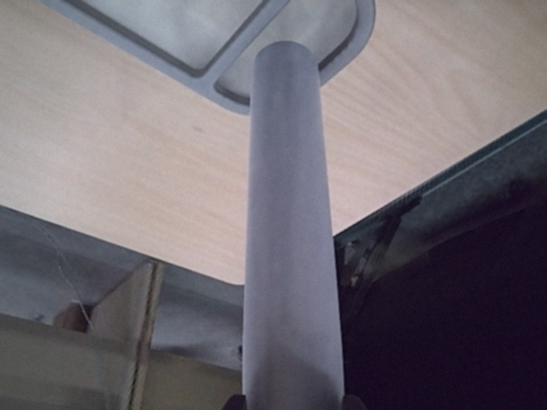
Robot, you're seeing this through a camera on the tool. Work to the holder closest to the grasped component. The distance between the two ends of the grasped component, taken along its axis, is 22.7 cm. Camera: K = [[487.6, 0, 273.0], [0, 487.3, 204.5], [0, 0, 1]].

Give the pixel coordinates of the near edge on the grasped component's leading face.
(284, 38)
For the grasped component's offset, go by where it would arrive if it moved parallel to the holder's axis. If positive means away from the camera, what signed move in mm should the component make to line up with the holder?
-2.0 mm
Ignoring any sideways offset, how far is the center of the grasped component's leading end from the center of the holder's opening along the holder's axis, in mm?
3.9 mm
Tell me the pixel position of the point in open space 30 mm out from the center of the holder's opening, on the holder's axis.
(289, 111)
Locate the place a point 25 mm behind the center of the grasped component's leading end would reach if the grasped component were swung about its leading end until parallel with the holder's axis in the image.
(284, 113)
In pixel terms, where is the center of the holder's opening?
(289, 55)
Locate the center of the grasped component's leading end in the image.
(284, 66)
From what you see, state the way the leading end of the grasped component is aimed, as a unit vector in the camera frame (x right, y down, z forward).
[0.00, -0.80, 0.59]
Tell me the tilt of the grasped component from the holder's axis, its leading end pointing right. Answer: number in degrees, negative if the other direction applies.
-1
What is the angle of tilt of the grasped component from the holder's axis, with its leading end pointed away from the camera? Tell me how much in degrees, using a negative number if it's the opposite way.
1
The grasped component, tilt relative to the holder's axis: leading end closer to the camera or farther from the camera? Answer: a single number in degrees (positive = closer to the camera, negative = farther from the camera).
-1
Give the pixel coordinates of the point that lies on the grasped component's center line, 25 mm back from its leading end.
(286, 112)
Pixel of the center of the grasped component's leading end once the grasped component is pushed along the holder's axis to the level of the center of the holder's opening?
(284, 60)
